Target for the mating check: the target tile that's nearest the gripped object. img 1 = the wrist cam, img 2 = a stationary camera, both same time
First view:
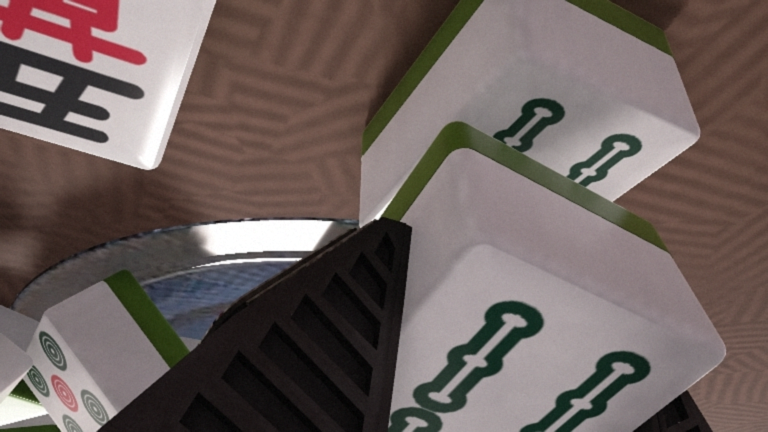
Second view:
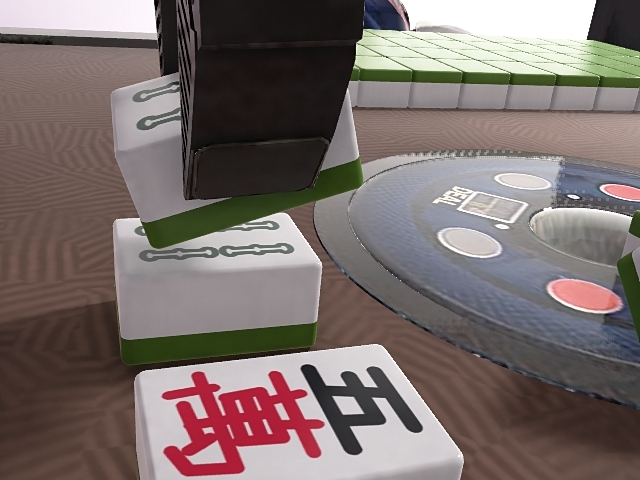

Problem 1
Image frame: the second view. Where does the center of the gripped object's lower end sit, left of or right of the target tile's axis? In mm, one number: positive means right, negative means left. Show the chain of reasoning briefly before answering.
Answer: Leading end at (246, 182), target tile at (214, 239)
Gap along the axis ≈ 18.3 mm
Pushed straight on, it lands at (244, 251)
Its miss has a component of 30.2 px right
Scale that way ≈ 3.93 px/mm
Offset = 30.2 / 3.93 = 7.7 mm
=> 7.7
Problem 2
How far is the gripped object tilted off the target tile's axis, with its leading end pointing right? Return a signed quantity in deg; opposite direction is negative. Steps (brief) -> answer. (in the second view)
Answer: Leading end at (246, 182)
10 mm back along its center line: (236, 147)
If it were straight, that would be at (248, 142)
The difference has a component of 11.7 px left
At about 4.28 px/mm, that's 11.7 / 4.28 = 2.7 mm
Its rear end leans asin(2.7 / 10) = 16° that way, so its leading end points right
=> 16
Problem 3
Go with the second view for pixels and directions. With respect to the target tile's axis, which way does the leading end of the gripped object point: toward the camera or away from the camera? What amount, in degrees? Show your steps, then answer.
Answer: If it were straight, the gripped object would be seen about 71° from end-on
It's seen about 60° from end-on
Its rear end leans 71 - 60 = 11° toward the camera, so its leading end points away from the camera
=> away, 11 degrees
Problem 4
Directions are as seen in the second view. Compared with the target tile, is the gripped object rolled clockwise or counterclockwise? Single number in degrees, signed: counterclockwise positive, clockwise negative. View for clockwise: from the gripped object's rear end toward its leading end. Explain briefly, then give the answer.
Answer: Across its leading end, its midline runs from (146, 212) to (343, 154)
Matched to the target tile, that would run from (147, 214) to (342, 152)
So it's rolled about 2° clockwise
=> -2
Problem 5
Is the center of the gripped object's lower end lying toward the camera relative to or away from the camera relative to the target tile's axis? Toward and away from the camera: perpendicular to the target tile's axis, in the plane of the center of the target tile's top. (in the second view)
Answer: toward
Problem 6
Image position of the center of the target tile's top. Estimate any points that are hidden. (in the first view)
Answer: (513, 190)
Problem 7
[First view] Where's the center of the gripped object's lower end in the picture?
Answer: (457, 290)
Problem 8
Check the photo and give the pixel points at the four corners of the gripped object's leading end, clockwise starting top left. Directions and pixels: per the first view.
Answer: (450, 110), (658, 223), (462, 415), (283, 348)
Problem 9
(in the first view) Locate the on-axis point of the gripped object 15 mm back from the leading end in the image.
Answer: (470, 365)
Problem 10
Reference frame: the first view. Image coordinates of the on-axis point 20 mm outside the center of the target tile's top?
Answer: (527, 296)
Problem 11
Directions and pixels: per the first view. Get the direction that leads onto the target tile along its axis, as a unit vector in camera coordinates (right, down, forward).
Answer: [0.01, -0.82, 0.58]
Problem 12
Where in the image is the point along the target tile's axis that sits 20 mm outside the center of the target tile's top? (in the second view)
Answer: (215, 165)
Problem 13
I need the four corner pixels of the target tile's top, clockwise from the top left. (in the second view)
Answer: (111, 216), (288, 210), (325, 263), (118, 276)
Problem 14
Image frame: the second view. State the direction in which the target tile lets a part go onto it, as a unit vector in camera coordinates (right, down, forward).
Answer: [-0.08, 0.91, 0.40]
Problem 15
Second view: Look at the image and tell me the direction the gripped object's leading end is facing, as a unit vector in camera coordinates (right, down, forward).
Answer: [0.17, 0.79, 0.59]
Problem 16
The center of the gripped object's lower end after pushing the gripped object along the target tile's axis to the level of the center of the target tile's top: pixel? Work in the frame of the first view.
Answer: (451, 195)
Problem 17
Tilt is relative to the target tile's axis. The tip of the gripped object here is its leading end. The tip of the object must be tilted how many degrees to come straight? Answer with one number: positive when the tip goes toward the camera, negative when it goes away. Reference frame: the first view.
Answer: +19°
